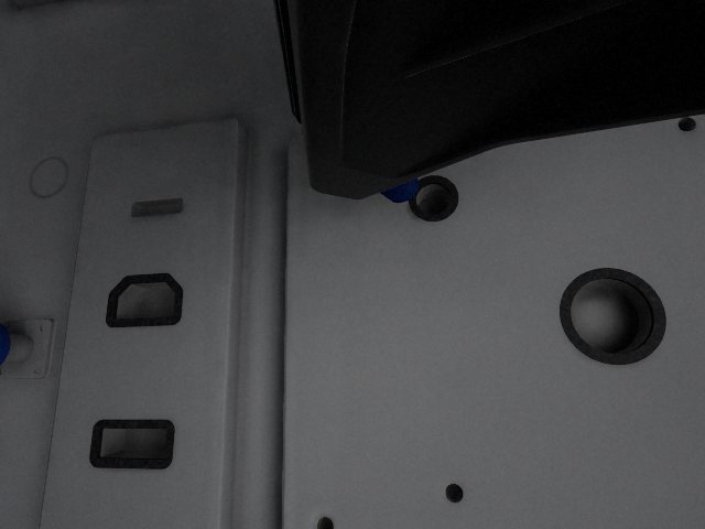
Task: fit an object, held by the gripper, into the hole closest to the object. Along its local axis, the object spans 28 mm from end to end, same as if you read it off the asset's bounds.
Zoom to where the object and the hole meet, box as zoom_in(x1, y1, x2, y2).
zoom_in(330, 110, 480, 260)
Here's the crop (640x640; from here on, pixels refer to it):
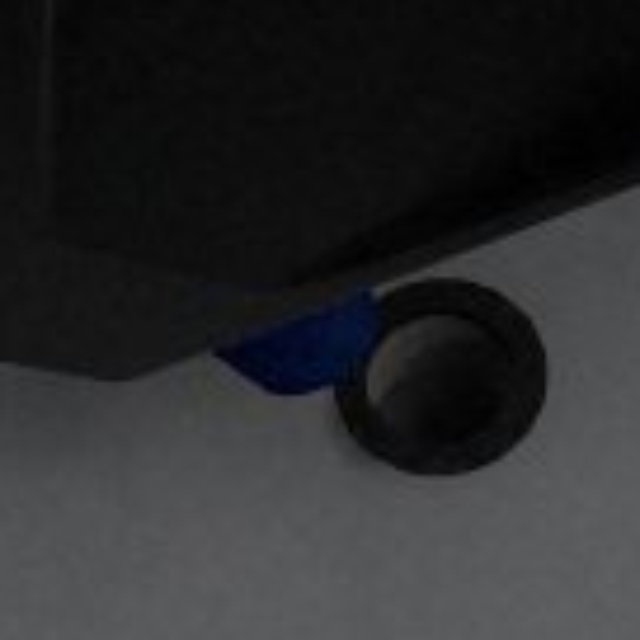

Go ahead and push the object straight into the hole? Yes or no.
No. Swing the object's upper end 16° to the right and 5° away from the viewer, pivoting on its lower end. Shift the object 7.4 mm to the right and 1.5 mm away from the viewer. Then slide it straight in.
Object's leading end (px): (304, 326)
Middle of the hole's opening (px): (439, 375)
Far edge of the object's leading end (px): (298, 254)
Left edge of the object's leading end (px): (234, 340)
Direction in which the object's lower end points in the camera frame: [0.45, 0.12, 0.89]

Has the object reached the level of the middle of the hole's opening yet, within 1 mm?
No
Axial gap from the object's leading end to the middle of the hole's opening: 12.9 mm
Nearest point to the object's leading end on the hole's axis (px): (440, 285)
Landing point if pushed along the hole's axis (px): (318, 411)
